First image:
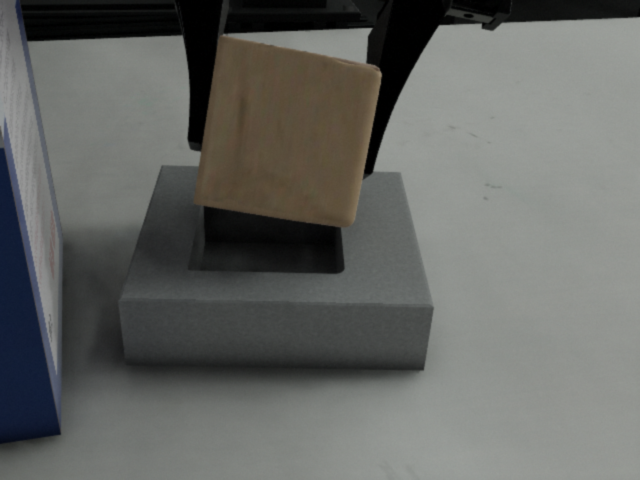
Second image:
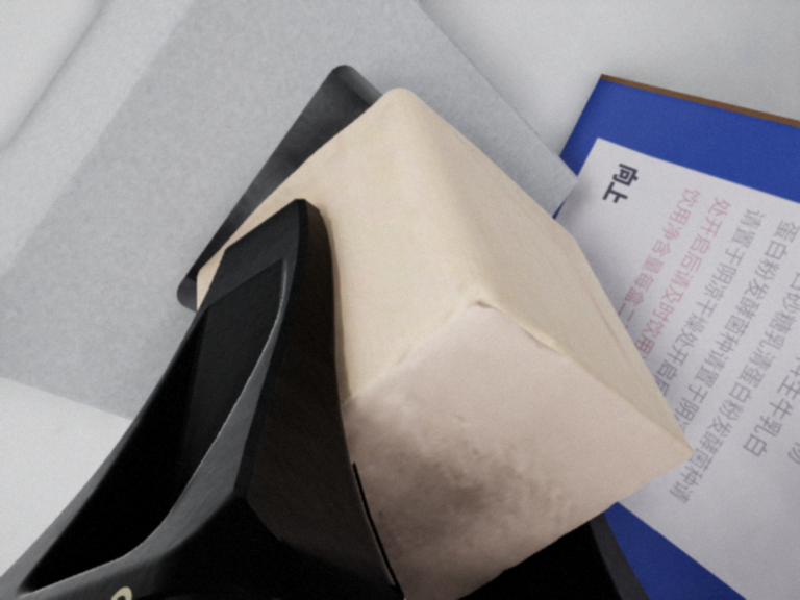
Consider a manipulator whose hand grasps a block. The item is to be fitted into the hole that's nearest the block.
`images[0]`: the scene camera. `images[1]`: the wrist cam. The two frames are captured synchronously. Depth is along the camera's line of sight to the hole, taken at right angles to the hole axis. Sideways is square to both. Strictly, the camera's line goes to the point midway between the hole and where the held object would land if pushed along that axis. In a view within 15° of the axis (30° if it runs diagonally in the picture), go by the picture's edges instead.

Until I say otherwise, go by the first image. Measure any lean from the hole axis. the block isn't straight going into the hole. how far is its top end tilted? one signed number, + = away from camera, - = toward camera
+22°

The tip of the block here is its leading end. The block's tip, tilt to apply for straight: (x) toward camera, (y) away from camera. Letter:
y

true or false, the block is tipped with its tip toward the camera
true

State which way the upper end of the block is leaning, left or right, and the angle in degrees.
Right, 9 degrees

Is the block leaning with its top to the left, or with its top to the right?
Top to the right

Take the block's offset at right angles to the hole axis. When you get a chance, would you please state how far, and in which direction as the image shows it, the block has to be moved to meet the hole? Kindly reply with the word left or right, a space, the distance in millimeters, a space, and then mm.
left 1 mm

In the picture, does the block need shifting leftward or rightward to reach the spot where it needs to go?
It needs shifting leftward.

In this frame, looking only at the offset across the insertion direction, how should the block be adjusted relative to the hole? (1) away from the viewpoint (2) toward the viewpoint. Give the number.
1
